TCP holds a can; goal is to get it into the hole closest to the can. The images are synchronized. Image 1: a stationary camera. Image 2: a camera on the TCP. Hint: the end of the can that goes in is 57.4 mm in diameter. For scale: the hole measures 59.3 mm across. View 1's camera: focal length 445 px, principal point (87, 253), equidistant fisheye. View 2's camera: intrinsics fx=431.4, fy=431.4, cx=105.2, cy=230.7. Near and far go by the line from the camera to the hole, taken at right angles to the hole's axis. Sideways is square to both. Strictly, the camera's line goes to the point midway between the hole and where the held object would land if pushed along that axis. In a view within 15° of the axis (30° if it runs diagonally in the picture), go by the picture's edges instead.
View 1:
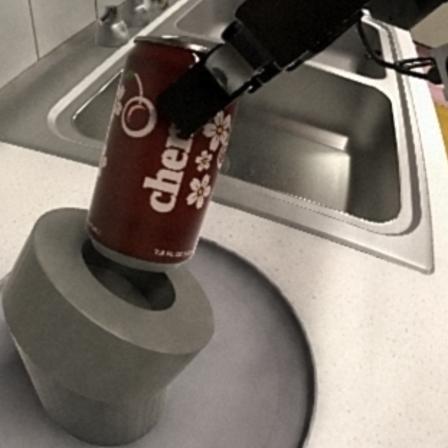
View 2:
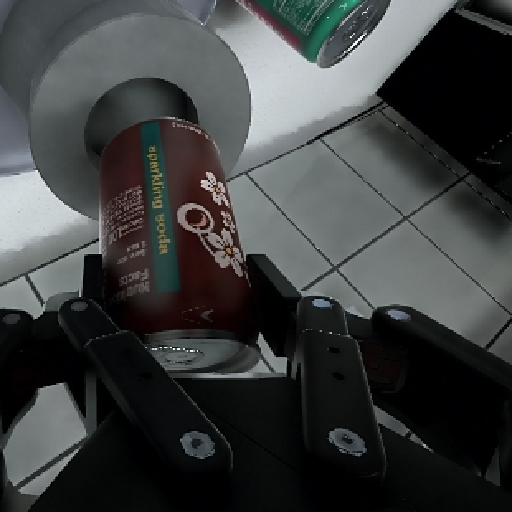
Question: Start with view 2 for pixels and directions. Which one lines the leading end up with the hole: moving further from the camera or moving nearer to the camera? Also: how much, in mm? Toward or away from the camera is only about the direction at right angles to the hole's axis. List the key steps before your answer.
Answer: View 2: leading end at (157, 153), hole at (141, 135)
View 1: leading end at (135, 252), hole at (130, 271)
Let g be the gap along the axis, d the offset away from view 2's camera, and s the offset to the right in view 2
s ≈ 3.6 mm
In view 2 it looks 10.7 mm out along the axis: 0.46 g + 0.89 d - 0.02 s = 10.7
In view 1 it looks 9.5 mm out along the axis: 0.89 g - 0.2 d - 0.42 s = 9.5
Solving: g = 13.5 mm, d = 5.1 mm
So: 5.1 mm nearer
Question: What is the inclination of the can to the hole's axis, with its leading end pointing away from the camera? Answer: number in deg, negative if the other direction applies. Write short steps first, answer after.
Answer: Leading end at (157, 153)
50 mm back along its center line: (166, 236)
If it were straight, that would be at (182, 211)
The difference has a component of 21.1 px further from the camera
At about 1.87 px/mm, that's 21.1 / 1.87 = 11.3 mm
Its rear end leans asin(11.3 / 50) = 13° that way, so its leading end points nearer to the camera
So: -13
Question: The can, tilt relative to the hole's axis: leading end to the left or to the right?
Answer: right
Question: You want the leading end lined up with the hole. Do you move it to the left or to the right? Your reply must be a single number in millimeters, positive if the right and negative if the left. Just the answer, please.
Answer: -3.6
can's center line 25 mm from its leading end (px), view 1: (148, 207)
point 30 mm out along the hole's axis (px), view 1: (159, 228)
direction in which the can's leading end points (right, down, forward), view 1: [-0.23, 0.91, 0.35]
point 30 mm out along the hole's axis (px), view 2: (153, 164)
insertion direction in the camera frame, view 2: [-0.11, -0.61, 0.79]
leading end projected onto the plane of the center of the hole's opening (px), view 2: (151, 140)
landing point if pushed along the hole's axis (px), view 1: (122, 271)
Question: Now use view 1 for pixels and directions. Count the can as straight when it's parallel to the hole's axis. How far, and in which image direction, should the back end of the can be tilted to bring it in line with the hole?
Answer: 17° to the right
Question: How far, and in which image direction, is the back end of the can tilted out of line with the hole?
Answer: 17° to the left
